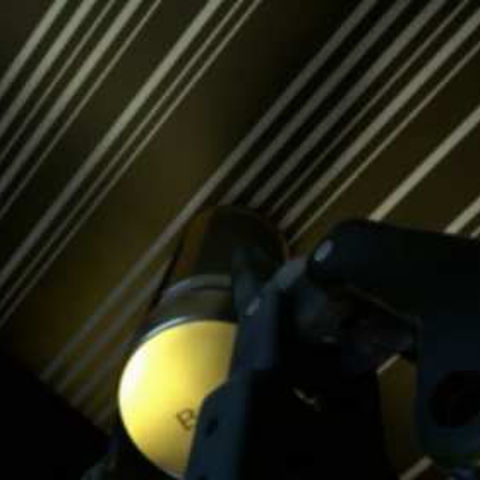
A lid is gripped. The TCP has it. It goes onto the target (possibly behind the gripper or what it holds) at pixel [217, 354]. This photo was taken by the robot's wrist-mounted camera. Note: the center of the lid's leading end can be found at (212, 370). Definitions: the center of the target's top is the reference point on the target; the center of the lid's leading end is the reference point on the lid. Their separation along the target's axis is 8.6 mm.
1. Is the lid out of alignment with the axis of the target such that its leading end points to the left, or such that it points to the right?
Left
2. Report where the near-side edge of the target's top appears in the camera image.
(229, 280)
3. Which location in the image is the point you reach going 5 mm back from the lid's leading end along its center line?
(212, 382)
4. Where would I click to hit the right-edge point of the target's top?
(298, 370)
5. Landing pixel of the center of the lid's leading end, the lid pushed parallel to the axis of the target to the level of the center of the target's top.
(215, 352)
